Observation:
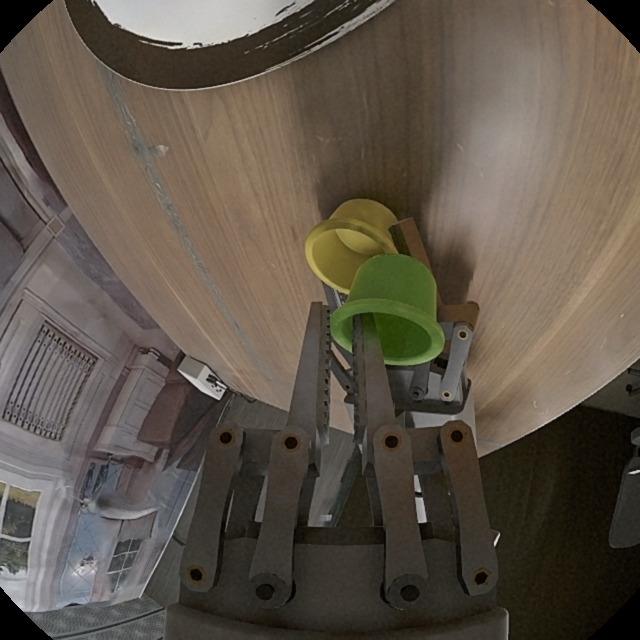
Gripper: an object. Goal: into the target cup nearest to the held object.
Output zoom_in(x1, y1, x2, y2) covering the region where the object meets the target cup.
zoom_in(250, 110, 600, 460)
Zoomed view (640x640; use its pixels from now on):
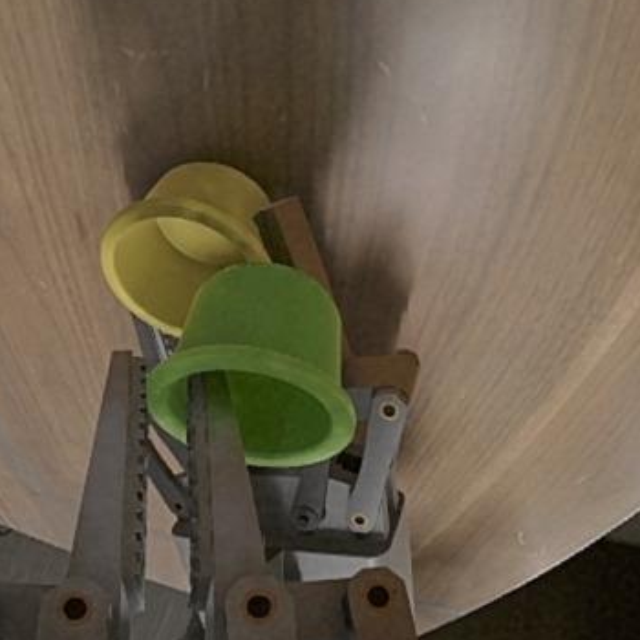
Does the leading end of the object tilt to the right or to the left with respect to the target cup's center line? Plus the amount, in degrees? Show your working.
Leading end at [267, 309]
30 mm back along its center line: [250, 405]
If it were straight, that would be at [240, 399]
The difference has a component of 11.7 px to the right
At about 4.2 px/mm, that's 11.7 / 4.2 = 2.8 mm
Its back end leans asin(2.8 / 30) = 5° that way, so its leading end points to the left
So: 5° left
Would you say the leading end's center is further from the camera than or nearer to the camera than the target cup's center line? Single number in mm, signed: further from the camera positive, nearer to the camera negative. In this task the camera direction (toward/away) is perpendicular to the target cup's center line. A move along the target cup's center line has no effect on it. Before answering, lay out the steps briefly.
Leading end at [267, 309], target cup at [182, 280]
Gap along the axis ≈ 9.2 mm
Pushed straight in, it lands at [274, 287]
Its miss has a component of 26.3 px nearer to the camera
Scale that way ≈ 2.45 px/mm
Offset = 26.3 / 2.45 = 10.7 mm
So: -10.7
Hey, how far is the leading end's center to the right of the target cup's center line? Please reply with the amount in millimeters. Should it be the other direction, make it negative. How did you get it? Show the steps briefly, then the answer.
Leading end at [267, 309], target cup at [182, 280]
Gap along the axis ≈ 9.2 mm
Pushed straight in, it lands at [274, 287]
Its miss has a component of 88.2 px to the right
Scale that way ≈ 3.48 px/mm
Offset = 88.2 / 3.48 = 25.3 mm
So: +25.3
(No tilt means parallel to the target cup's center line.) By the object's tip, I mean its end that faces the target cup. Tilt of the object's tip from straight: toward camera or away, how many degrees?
Toward, 3°
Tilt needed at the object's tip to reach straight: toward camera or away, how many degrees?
Away, 3°
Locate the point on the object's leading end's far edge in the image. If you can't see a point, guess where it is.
[249, 346]
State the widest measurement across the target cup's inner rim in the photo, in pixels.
152
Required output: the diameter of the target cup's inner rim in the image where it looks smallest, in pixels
104
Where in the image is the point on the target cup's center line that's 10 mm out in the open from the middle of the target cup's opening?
[172, 303]
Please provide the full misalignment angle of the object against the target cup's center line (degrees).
6
